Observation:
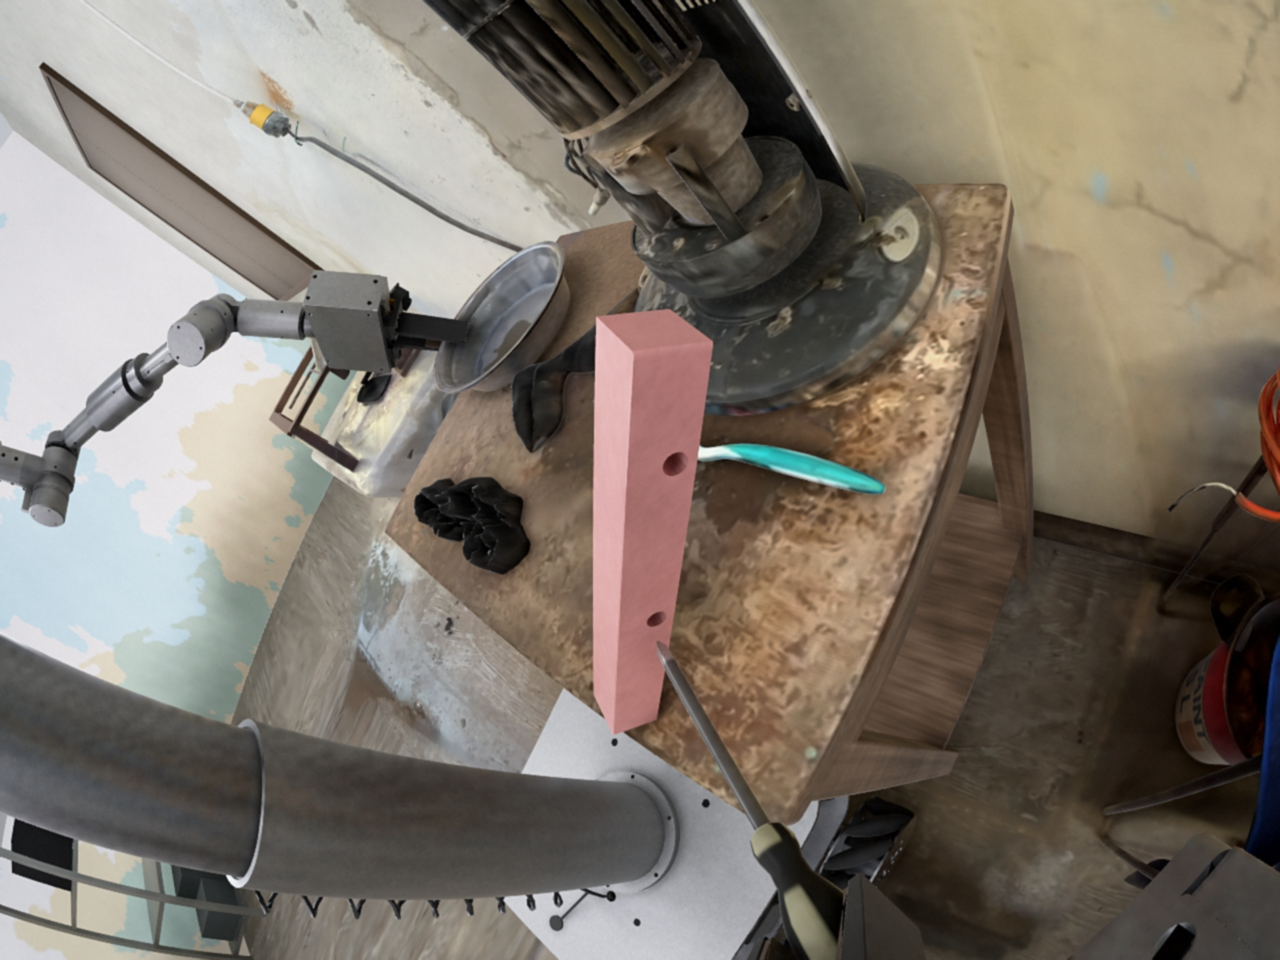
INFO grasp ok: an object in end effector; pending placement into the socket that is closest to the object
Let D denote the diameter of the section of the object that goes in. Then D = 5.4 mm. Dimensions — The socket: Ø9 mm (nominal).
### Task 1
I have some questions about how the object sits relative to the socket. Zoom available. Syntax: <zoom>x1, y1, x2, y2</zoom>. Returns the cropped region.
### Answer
<zoom>600, 610, 740, 750</zoom>
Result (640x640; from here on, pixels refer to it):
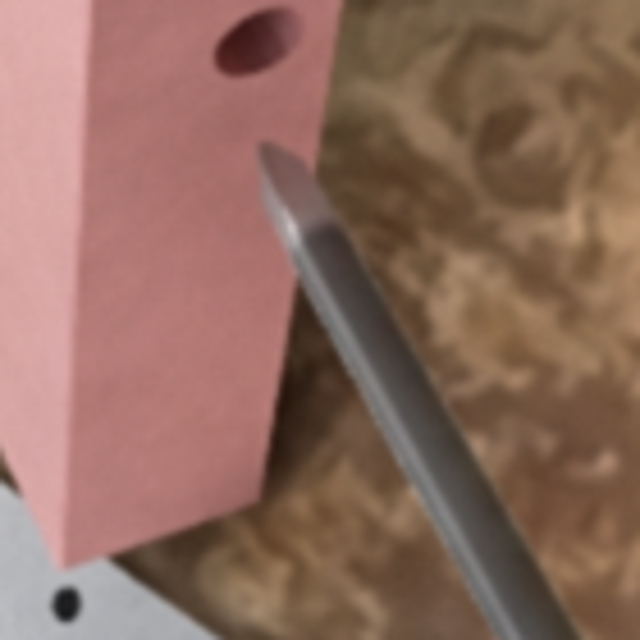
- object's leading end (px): [262, 144]
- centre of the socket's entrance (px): [259, 42]
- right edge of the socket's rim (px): [304, 16]
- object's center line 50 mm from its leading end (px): [496, 562]
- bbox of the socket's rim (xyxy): [213, 7, 306, 76]
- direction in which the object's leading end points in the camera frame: [-0.32, -0.42, 0.85]
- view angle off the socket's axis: 57.3 degrees
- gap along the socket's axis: 6.2 mm
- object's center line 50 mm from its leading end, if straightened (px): [538, 609]
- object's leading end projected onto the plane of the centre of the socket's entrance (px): [232, 93]
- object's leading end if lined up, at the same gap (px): [290, 93]
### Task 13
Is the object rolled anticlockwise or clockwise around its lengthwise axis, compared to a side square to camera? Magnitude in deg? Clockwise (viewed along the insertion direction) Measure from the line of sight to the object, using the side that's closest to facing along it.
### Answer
Can't tell exactly from this view: somewhere between 29.0 degrees clockwise and 3.0 degrees anticlockwise. A closer look or another angle would help.
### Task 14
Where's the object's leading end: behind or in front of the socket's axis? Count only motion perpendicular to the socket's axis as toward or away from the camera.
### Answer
behind
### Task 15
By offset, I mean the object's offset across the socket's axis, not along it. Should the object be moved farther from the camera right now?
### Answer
No
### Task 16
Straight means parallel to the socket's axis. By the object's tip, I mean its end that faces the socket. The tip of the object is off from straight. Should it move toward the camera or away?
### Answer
toward
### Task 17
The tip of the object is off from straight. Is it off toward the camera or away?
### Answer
away
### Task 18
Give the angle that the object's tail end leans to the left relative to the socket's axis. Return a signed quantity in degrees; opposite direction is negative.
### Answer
0.9
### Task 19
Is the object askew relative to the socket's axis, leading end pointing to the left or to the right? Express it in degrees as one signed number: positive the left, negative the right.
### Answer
-0.9
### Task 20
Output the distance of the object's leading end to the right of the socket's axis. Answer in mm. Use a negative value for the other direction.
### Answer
-4.3
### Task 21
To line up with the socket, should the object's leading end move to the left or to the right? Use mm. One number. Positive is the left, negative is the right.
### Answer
-4.3
